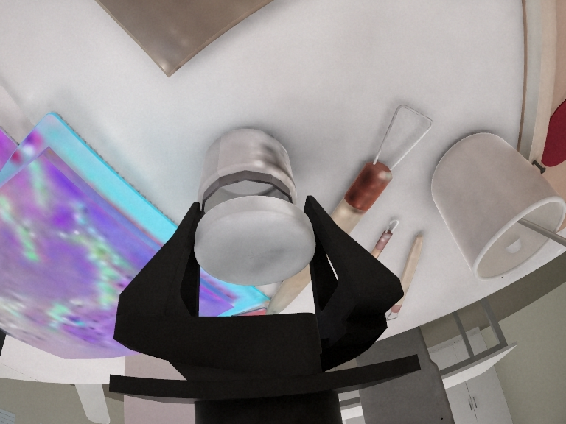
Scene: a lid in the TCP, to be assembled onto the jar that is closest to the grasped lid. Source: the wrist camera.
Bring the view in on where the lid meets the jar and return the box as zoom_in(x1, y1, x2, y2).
zoom_in(180, 130, 370, 320)
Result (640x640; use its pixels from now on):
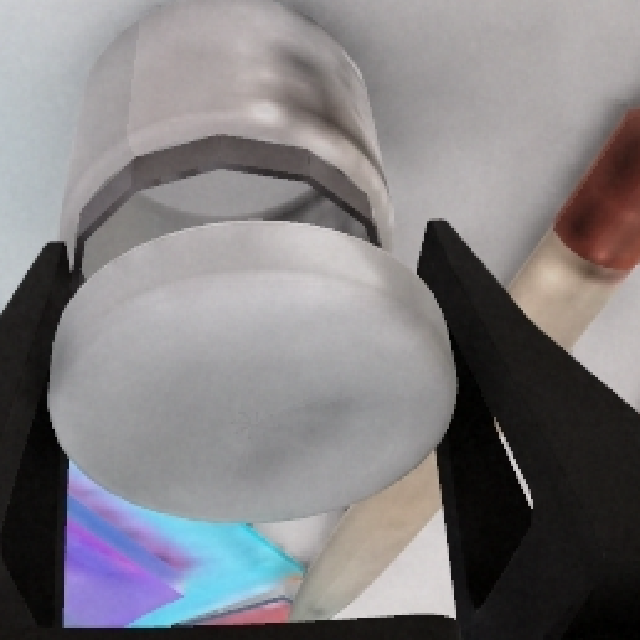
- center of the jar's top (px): (228, 290)
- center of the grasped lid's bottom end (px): (251, 367)
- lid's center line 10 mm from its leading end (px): (254, 419)
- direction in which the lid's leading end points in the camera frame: [-0.11, -0.71, 0.69]
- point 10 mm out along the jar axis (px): (230, 334)
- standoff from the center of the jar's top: 19 mm
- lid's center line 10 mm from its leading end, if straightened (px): (254, 419)
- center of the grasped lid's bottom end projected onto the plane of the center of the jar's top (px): (246, 280)

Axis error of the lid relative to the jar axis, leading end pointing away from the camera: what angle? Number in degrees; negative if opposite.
-1

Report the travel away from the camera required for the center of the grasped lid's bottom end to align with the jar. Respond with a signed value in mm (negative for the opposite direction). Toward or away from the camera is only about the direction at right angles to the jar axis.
2

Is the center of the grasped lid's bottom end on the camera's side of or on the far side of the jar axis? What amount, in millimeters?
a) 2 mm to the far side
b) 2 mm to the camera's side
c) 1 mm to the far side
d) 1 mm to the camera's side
b
